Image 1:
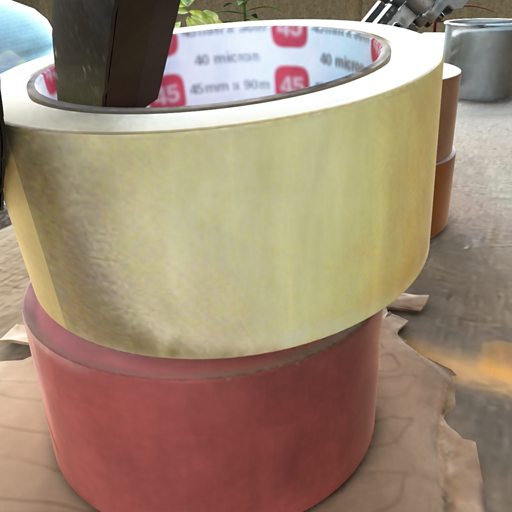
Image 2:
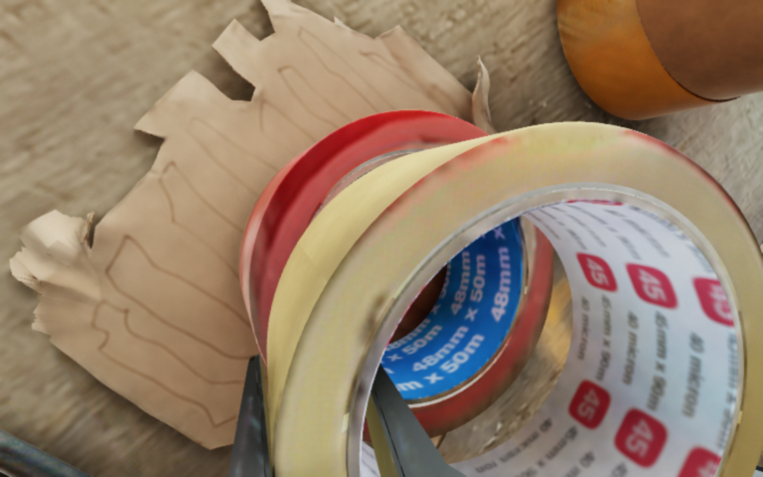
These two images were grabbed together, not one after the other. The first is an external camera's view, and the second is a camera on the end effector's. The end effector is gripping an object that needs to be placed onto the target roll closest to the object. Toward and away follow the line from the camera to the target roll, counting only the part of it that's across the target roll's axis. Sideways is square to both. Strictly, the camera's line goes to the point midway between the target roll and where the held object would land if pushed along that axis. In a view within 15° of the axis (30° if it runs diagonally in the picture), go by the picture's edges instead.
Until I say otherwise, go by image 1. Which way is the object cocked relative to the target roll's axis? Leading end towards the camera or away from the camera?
Away
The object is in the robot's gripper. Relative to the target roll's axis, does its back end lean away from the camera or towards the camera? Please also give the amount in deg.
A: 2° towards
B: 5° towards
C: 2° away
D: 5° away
B
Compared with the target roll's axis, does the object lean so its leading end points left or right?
Right
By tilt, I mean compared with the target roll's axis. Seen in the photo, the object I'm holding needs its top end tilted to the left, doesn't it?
No
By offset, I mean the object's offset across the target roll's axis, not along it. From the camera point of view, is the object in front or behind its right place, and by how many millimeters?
In front, 10.7 mm
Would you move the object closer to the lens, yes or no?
No
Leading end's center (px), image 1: [230, 235]
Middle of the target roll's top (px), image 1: [206, 270]
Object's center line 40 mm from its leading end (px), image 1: [212, 82]
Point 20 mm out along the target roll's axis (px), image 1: [201, 205]
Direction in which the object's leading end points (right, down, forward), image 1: [0.08, 0.86, 0.50]
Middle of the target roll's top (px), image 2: [423, 280]
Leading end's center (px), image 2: [456, 334]
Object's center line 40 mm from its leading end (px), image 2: [553, 405]
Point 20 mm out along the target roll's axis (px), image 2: [458, 292]
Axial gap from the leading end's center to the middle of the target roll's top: 15.2 mm
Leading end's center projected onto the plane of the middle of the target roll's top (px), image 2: [430, 320]
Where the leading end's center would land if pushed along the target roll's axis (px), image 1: [233, 286]
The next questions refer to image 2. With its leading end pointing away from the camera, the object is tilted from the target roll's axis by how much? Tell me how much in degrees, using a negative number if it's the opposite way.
3
